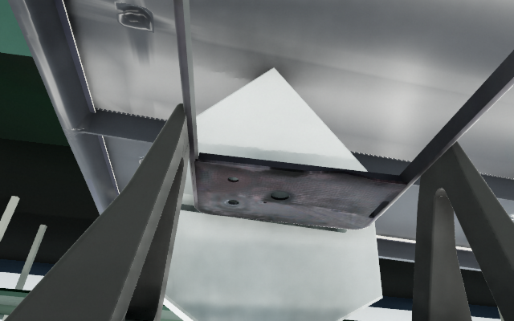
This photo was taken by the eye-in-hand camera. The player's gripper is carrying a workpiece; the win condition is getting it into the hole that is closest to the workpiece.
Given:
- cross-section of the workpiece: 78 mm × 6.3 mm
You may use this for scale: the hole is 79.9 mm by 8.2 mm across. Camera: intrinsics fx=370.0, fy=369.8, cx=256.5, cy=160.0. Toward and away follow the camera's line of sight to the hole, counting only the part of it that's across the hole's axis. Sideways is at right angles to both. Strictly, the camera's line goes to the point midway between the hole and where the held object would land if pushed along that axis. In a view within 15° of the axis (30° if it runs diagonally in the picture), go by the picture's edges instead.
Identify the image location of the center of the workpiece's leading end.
(281, 216)

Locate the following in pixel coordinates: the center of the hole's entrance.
(264, 213)

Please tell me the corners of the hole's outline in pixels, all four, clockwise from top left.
(179, 193), (346, 217), (347, 233), (176, 209)

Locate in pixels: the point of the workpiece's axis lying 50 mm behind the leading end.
(304, 160)

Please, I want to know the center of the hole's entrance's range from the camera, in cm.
17.3 cm

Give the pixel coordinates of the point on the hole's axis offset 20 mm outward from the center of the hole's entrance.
(274, 194)

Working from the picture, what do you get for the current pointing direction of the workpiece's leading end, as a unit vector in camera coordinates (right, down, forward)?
[-0.10, 0.51, 0.85]

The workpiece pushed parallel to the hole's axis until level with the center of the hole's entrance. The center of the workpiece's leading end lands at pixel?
(279, 220)

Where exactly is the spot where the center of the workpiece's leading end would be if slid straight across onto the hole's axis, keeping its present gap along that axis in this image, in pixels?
(266, 210)

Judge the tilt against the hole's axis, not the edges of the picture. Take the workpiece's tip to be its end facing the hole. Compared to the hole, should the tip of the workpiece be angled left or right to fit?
Left.

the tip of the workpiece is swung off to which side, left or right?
right

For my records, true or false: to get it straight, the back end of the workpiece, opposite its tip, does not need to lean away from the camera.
False

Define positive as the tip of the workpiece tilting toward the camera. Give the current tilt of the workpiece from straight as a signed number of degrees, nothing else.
-3

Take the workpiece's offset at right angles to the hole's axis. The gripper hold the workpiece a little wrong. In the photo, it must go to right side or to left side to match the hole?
Left side

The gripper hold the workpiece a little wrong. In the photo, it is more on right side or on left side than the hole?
Right side
